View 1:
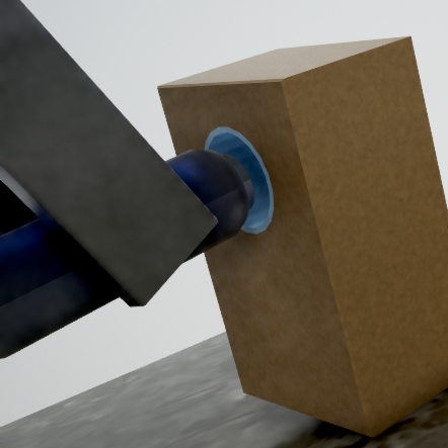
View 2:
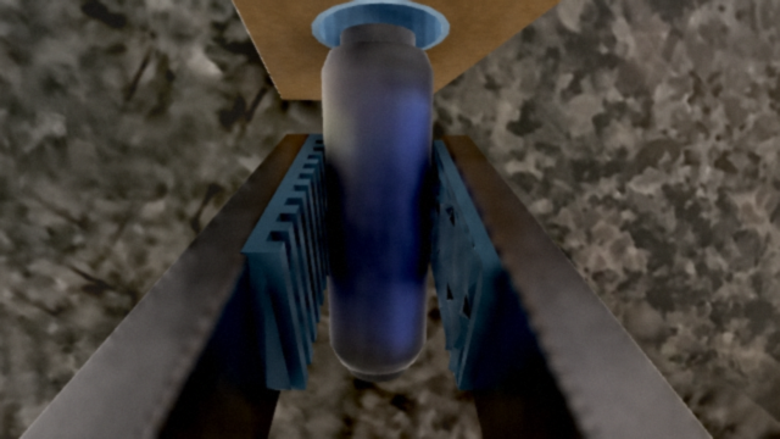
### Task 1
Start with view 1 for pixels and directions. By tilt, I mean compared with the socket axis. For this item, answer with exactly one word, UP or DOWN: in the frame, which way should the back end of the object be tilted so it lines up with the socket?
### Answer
UP
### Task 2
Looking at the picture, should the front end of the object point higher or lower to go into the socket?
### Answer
lower
